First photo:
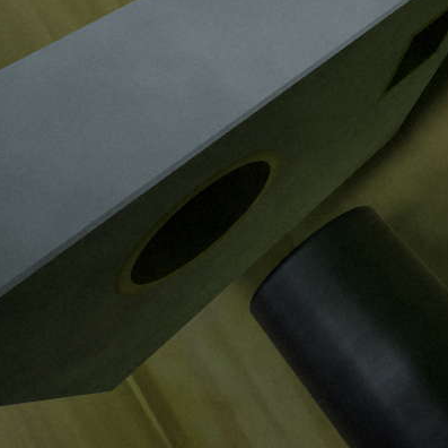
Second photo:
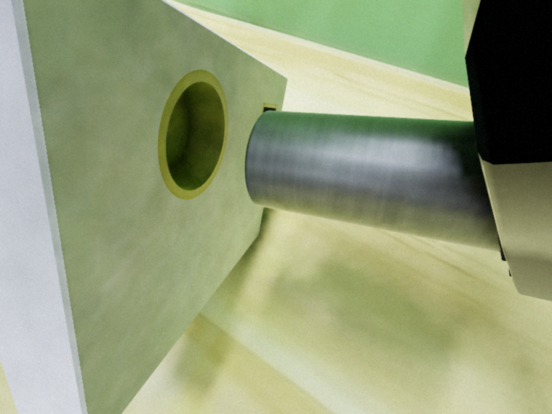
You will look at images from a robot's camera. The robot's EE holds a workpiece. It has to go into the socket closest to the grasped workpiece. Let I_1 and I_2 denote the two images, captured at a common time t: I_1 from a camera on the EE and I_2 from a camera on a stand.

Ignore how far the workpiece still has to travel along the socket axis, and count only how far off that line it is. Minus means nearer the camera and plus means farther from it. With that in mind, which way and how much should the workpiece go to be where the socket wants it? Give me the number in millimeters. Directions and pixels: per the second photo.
-12 mm
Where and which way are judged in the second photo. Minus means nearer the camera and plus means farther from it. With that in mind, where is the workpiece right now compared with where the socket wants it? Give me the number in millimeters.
+12 mm
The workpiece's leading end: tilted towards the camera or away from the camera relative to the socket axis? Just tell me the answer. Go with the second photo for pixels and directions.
away
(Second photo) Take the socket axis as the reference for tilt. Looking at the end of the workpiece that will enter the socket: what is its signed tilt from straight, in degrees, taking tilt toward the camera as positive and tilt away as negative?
-8.2°
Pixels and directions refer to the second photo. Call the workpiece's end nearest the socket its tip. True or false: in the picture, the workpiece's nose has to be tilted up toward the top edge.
True
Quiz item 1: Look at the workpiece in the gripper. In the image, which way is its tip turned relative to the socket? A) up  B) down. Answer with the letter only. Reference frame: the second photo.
B
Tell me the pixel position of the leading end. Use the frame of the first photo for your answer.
(313, 258)
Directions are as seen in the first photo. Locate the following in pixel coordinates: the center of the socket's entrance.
(206, 222)
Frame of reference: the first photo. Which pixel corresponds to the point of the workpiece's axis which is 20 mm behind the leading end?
(379, 338)
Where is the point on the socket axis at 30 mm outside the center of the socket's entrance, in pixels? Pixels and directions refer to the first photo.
(315, 339)
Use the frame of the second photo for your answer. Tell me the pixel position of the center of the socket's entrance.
(200, 139)
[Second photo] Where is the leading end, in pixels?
(266, 160)
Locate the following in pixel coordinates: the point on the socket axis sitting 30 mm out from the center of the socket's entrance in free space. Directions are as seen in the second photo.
(292, 162)
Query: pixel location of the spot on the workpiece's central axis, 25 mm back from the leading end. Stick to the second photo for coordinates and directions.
(339, 169)
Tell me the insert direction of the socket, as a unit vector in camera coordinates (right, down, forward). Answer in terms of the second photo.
[-0.95, -0.27, 0.18]
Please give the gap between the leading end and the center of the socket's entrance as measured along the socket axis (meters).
0.019
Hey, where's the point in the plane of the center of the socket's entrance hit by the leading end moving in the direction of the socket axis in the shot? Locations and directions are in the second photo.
(216, 147)
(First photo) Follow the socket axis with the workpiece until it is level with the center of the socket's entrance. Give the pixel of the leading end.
(250, 193)
